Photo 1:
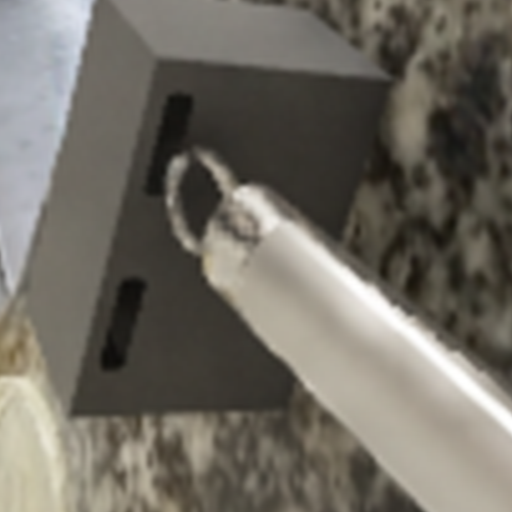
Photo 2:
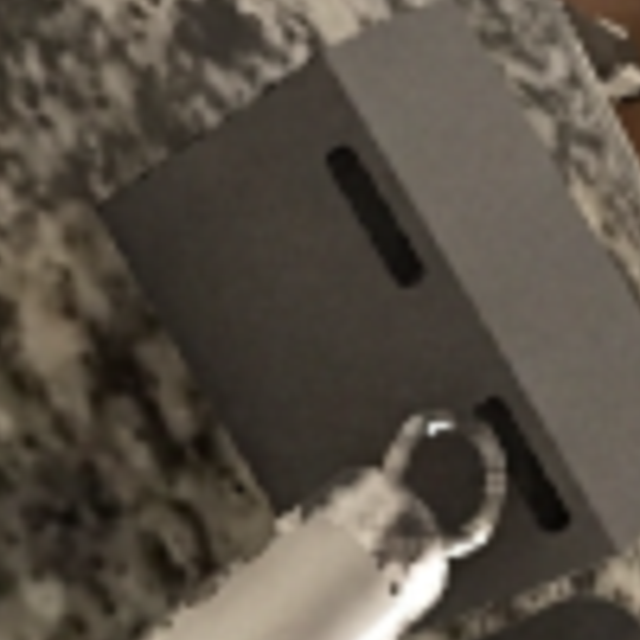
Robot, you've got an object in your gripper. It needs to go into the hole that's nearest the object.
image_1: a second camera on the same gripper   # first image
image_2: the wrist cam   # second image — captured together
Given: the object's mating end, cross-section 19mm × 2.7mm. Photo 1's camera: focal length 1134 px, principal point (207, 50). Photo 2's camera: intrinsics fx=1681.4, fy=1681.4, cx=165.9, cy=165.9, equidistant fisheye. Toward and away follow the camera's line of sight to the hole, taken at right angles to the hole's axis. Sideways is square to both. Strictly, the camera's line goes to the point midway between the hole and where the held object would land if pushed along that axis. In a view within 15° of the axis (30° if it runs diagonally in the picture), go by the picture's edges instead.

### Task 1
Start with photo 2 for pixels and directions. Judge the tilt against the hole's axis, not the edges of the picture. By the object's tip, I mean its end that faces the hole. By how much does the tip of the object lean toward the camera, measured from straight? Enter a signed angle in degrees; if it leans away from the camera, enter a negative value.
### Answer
8.5°
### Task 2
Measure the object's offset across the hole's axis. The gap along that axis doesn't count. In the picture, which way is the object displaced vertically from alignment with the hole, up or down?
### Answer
Up
